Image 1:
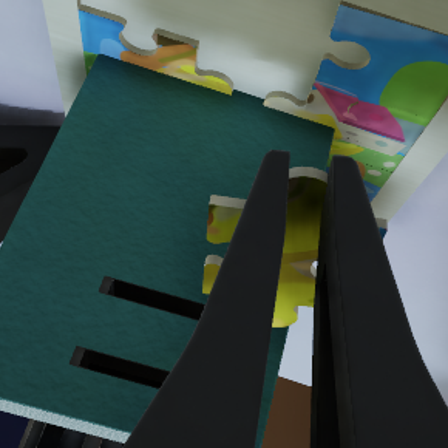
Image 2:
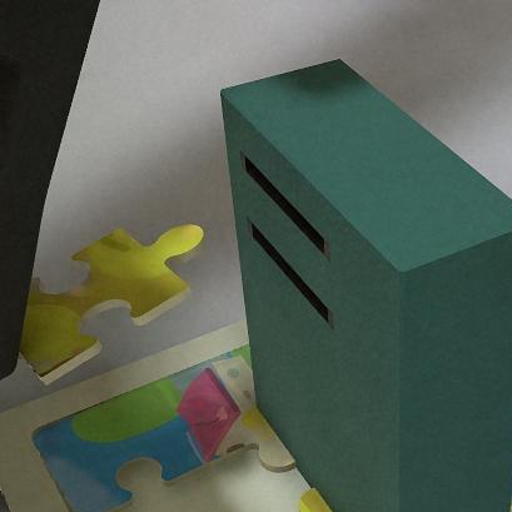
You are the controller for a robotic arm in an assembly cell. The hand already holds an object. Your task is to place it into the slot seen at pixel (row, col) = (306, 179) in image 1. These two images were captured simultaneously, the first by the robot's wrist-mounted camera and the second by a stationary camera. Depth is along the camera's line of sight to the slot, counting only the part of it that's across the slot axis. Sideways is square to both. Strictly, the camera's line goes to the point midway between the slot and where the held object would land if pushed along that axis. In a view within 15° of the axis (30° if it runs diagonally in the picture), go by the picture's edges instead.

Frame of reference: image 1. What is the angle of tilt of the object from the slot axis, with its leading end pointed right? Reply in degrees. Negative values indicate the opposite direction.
8
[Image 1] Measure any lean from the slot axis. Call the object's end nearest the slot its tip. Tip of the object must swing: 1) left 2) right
1
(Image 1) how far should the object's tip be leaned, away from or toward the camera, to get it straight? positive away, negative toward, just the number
+10°
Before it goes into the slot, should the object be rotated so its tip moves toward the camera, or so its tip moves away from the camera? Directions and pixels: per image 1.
It should be rotated so its tip moves away from the camera.
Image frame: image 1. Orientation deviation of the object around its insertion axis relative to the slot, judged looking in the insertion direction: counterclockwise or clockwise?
counterclockwise
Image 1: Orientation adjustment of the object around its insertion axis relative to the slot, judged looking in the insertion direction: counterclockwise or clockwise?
clockwise
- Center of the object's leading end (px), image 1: (271, 322)
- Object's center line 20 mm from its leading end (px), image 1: (284, 273)
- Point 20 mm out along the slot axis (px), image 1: (186, 278)
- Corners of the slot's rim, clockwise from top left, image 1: (113, 278), (249, 318), (245, 333), (107, 293)
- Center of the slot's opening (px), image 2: (288, 270)
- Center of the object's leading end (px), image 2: (202, 231)
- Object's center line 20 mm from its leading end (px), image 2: (110, 286)
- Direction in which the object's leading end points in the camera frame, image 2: [0.74, -0.52, 0.42]
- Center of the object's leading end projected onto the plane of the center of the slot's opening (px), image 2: (243, 218)
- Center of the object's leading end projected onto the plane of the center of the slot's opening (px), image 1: (264, 332)
